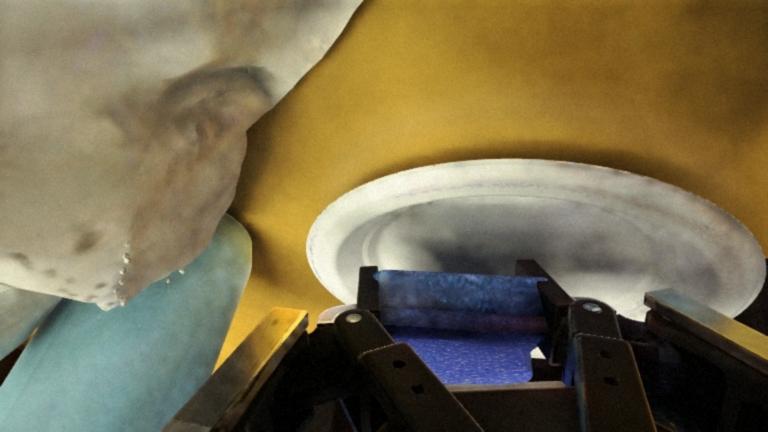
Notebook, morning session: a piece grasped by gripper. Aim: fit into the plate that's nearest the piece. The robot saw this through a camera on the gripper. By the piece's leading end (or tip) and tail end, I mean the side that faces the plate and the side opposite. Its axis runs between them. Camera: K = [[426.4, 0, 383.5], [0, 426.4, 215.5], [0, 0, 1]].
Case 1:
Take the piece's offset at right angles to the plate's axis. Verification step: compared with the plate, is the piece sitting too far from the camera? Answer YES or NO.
YES
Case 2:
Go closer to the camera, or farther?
Closer.
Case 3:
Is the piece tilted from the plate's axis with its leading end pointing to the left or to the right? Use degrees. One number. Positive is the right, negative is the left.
-6
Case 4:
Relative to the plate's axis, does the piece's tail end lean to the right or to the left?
right
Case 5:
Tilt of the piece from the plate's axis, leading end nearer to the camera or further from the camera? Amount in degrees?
3° nearer
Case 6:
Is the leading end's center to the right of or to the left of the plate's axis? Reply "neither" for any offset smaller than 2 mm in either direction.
left
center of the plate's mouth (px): (504, 298)
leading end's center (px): (455, 317)
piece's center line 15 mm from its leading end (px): (456, 351)
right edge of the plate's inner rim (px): (699, 318)
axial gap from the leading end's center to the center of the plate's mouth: 0.7 cm
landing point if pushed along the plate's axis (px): (457, 302)
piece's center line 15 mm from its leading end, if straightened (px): (452, 350)
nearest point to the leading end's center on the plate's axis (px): (503, 314)
